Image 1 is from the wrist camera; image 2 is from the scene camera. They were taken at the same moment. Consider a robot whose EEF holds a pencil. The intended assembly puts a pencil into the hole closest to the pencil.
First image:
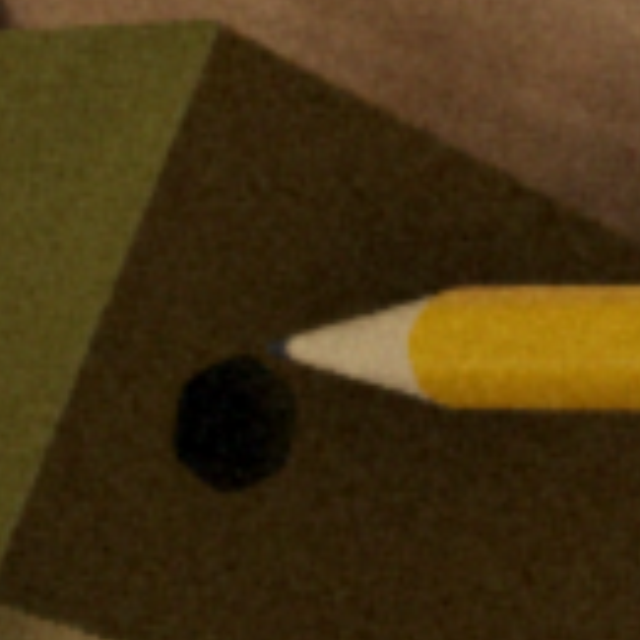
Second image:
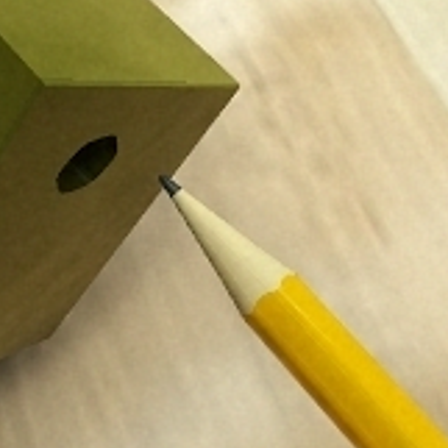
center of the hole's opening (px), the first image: (236, 424)
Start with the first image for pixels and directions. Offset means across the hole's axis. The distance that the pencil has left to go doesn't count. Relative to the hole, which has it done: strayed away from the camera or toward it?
toward
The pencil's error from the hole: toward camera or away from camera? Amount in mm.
Toward camera, 2.3 mm.
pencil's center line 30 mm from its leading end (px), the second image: (347, 384)
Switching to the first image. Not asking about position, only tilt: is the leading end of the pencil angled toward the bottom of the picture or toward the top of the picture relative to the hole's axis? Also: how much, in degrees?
down, 1.5°
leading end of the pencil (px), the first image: (267, 348)
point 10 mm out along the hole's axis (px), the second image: (143, 226)
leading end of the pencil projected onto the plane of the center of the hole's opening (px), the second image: (125, 138)
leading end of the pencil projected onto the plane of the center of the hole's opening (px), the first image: (211, 346)
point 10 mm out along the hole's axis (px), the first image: (327, 429)
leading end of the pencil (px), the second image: (159, 174)
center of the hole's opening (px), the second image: (88, 164)
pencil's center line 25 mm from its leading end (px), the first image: (533, 348)
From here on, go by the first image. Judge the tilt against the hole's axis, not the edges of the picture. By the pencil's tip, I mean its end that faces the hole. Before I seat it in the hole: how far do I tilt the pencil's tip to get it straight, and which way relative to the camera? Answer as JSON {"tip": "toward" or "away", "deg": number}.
{"tip": "away", "deg": 3.4}
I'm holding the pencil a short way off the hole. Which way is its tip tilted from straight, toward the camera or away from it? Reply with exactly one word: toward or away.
toward
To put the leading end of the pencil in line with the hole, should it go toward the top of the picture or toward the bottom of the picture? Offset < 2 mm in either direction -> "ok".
down
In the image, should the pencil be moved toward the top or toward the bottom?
Bottom
